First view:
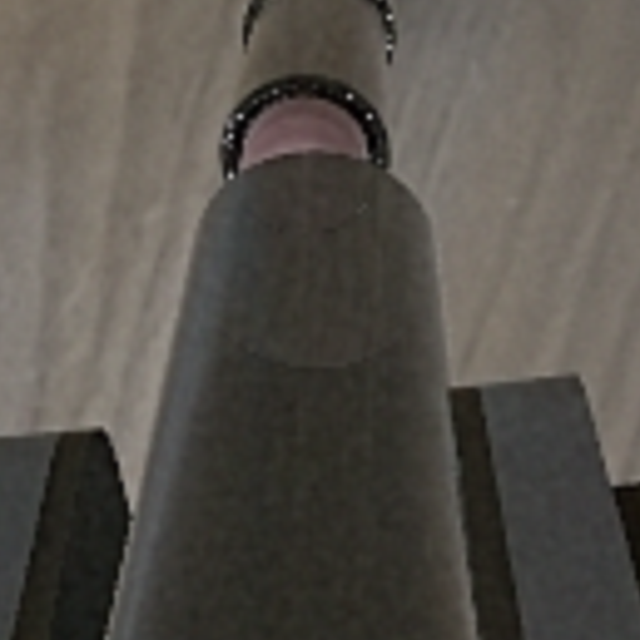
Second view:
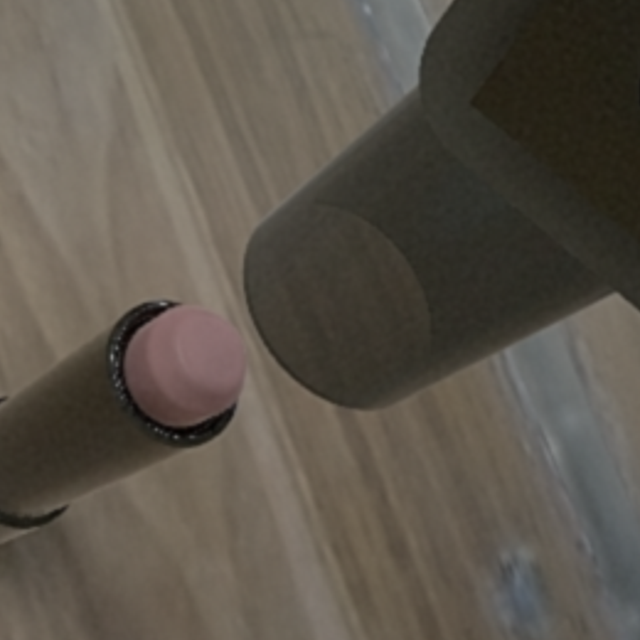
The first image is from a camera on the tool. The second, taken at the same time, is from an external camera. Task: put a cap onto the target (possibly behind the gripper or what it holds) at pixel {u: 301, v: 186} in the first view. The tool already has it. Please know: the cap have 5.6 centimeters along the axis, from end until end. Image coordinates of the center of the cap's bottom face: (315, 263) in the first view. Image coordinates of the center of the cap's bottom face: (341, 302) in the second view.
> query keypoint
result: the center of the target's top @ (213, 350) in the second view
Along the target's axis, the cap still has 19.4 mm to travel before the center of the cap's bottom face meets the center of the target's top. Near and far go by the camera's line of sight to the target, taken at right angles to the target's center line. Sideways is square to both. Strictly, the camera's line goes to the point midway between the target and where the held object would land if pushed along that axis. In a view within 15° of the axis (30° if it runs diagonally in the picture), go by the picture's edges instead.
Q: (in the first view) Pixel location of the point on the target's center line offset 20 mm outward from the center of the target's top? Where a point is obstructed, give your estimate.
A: (290, 287)
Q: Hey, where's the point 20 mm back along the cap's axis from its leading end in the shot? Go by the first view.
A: (306, 426)
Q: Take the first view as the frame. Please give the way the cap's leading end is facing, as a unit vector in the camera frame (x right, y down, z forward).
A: [0.00, -0.32, 0.95]
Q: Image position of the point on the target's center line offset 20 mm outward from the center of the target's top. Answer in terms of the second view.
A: (348, 272)
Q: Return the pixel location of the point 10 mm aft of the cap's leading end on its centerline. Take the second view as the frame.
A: (425, 245)
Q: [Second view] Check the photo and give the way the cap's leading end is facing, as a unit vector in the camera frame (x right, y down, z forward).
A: [-0.38, 0.34, 0.86]
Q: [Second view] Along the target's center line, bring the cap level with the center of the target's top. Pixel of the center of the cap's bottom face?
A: (210, 373)
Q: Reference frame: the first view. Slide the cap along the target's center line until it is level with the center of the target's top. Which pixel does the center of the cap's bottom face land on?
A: (322, 168)
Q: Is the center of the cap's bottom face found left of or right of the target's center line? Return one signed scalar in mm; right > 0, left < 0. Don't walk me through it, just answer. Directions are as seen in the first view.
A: 2
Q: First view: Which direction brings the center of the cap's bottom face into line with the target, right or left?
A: Left
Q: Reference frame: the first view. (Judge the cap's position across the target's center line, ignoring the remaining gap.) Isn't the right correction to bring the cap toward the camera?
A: No
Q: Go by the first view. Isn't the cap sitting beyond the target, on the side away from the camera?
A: No
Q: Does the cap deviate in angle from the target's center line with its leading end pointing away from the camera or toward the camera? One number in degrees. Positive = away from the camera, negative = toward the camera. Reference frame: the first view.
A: -4
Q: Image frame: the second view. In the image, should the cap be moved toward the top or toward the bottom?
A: Top
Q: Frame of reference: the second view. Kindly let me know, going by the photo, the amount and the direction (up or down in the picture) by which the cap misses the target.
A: Down, 2 mm
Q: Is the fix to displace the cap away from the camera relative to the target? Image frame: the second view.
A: Yes
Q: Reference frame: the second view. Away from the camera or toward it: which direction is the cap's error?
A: Toward the camera.
